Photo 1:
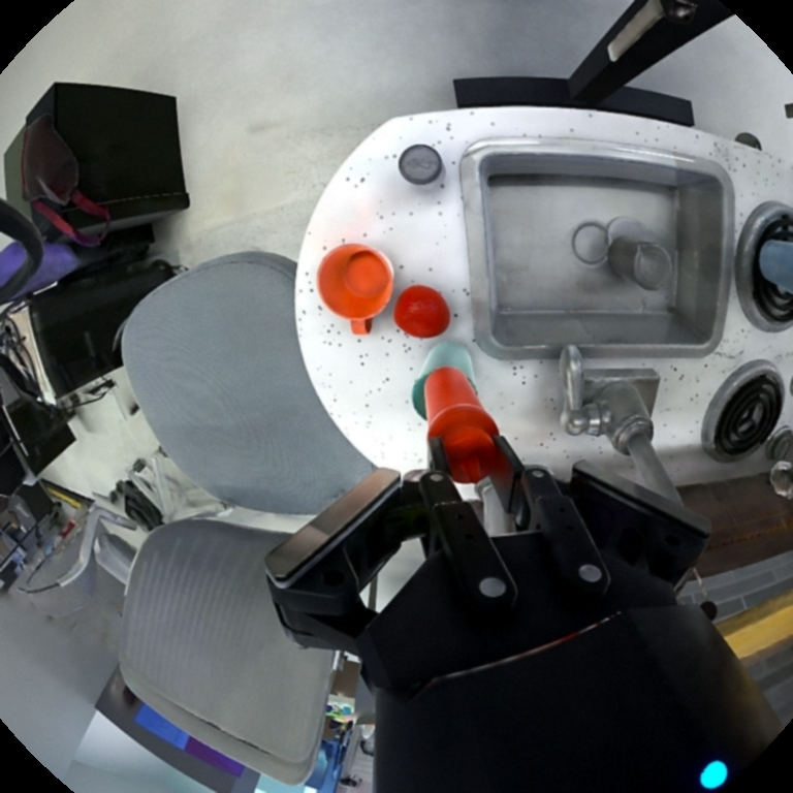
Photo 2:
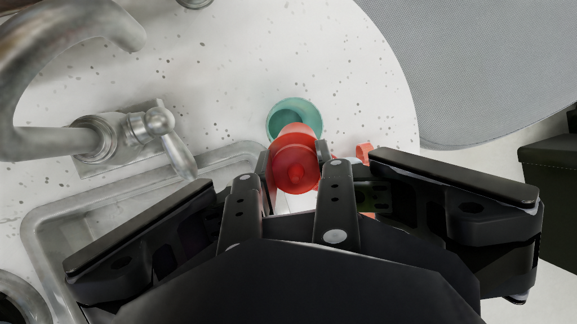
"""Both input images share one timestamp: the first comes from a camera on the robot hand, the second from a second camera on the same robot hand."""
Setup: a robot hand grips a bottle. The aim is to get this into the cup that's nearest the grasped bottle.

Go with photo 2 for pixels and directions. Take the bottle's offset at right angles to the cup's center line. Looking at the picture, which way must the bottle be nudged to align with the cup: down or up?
Up

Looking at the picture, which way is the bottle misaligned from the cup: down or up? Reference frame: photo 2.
Down

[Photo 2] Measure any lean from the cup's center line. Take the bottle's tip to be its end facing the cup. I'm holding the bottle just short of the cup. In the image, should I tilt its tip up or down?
Down

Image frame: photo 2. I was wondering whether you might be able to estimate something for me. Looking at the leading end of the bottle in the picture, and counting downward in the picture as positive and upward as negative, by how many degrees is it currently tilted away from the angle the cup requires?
-8°

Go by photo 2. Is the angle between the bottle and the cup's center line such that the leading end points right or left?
Right

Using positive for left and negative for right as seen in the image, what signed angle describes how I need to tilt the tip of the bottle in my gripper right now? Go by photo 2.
9°
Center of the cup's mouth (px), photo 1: (444, 399)
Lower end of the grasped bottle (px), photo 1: (446, 387)
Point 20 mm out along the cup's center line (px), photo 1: (442, 414)
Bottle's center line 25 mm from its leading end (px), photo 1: (451, 402)
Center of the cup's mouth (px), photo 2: (294, 126)
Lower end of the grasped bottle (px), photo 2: (296, 141)
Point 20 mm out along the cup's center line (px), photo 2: (298, 126)
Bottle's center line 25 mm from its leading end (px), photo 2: (296, 147)
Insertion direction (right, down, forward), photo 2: [-0.12, -0.11, 0.99]
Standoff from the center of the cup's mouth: 3.8 mm
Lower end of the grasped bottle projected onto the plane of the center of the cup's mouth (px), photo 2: (296, 140)
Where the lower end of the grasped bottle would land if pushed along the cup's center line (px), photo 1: (446, 384)

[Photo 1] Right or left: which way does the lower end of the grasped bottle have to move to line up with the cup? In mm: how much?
0.5 mm left

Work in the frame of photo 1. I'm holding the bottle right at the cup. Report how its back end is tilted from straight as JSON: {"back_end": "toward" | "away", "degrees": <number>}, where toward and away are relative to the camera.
{"back_end": "toward", "degrees": 7}

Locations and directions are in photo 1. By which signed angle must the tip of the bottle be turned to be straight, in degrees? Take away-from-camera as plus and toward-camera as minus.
-7°

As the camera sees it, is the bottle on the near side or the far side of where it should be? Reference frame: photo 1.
the near side

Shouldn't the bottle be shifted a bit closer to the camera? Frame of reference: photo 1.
No
